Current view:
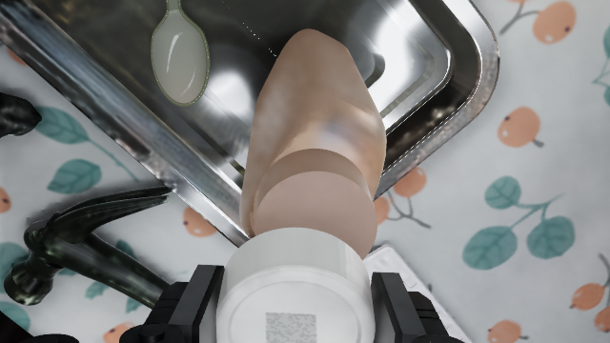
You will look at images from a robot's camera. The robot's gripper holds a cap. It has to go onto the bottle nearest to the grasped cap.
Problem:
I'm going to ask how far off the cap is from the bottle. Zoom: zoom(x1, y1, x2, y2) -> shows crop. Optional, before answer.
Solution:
zoom(190, 53, 480, 343)
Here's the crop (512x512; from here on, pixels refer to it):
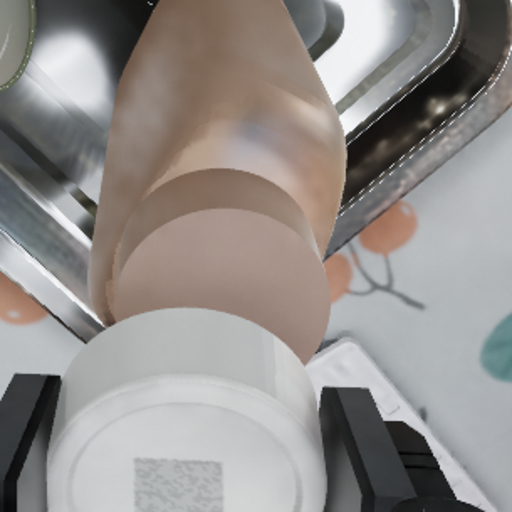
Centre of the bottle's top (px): (222,309)
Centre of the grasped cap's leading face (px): (186,417)
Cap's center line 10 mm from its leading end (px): (185,460)
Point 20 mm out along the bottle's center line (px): (229,373)
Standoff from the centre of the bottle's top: 1.63 cm
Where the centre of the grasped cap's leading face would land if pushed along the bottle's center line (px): (185,361)
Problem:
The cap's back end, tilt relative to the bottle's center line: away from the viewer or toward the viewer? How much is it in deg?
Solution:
3.5° away
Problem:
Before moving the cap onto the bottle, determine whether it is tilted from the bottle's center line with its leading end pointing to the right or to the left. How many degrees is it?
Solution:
2.3° right
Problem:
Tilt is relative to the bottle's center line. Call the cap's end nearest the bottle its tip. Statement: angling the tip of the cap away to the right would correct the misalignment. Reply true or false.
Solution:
false
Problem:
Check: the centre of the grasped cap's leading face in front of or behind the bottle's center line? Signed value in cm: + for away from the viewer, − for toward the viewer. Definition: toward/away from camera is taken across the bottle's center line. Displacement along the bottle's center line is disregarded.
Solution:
0.98
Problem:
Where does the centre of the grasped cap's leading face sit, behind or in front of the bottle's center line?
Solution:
Behind
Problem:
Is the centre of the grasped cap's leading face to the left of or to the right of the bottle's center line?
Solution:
Left
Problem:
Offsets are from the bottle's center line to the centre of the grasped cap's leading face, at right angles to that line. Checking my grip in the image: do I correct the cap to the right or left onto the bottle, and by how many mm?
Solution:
Right, 7.0 mm
